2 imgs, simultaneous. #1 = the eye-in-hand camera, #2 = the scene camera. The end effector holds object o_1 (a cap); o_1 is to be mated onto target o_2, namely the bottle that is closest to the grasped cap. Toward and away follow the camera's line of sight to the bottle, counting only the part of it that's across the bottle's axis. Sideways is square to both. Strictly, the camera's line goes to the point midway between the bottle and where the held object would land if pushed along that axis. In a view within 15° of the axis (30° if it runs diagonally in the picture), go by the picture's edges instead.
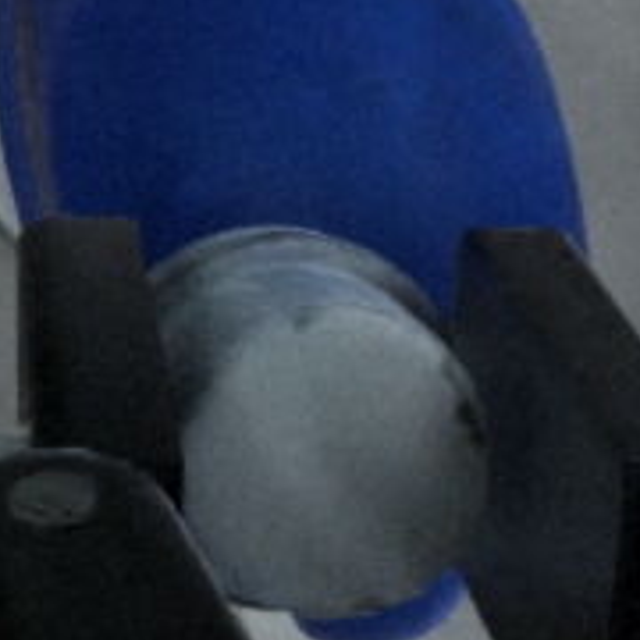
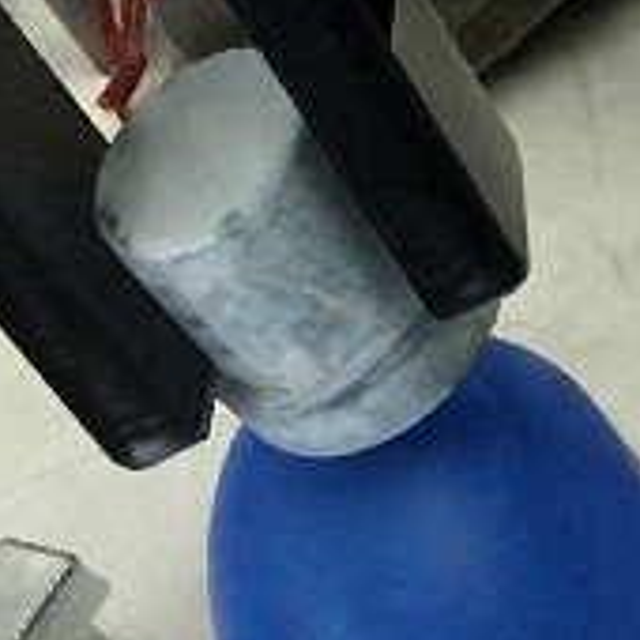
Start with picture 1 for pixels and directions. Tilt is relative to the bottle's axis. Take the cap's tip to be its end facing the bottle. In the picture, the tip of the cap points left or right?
left
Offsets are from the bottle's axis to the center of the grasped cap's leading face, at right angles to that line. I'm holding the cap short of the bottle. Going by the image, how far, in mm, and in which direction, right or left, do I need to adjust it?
8.1 mm, right
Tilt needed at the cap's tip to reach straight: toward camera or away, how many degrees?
Toward, 4°
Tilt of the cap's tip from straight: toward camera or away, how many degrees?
Away, 4°
